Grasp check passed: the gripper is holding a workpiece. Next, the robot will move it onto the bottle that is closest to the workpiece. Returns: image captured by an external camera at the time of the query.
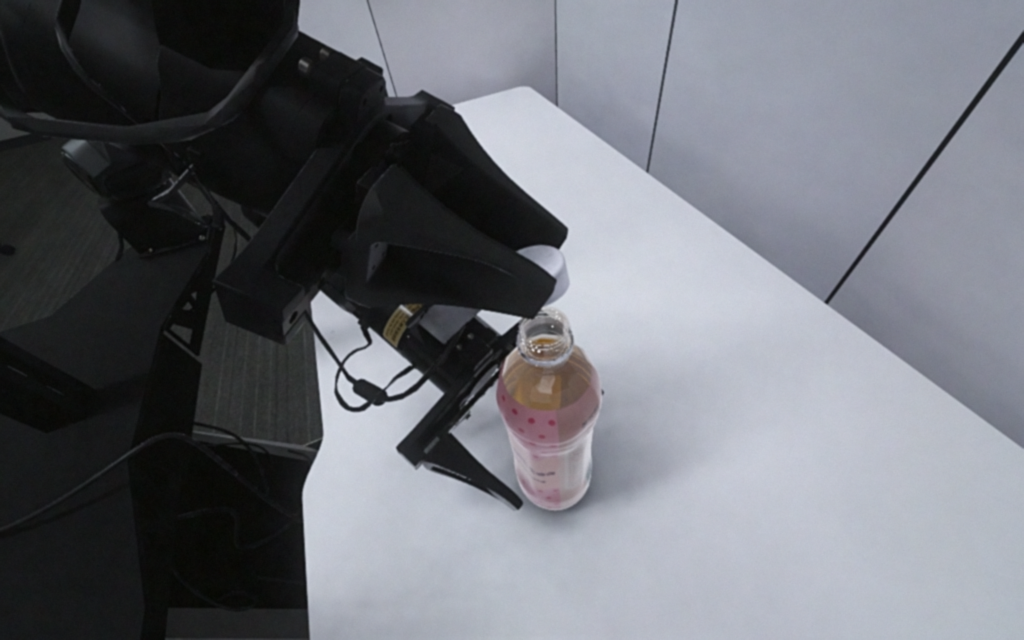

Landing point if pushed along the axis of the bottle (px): [539, 322]

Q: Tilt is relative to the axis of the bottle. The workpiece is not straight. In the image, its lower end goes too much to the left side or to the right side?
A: right

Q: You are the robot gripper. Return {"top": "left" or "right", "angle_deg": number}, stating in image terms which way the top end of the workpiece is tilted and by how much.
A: {"top": "left", "angle_deg": 10}

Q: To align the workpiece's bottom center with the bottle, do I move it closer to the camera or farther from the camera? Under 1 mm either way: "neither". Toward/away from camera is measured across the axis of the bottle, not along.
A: Closer

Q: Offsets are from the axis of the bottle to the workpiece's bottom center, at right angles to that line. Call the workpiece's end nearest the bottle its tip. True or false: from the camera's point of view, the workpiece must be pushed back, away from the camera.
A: False
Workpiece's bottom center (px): [536, 286]
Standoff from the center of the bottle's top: 25.2 mm
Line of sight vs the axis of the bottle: 39 degrees
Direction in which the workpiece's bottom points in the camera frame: [0.27, 0.71, 0.65]
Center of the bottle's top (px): [544, 324]

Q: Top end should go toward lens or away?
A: toward

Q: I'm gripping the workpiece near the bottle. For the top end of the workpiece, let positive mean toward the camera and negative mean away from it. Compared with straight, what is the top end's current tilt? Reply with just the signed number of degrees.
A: -7
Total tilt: 12 degrees
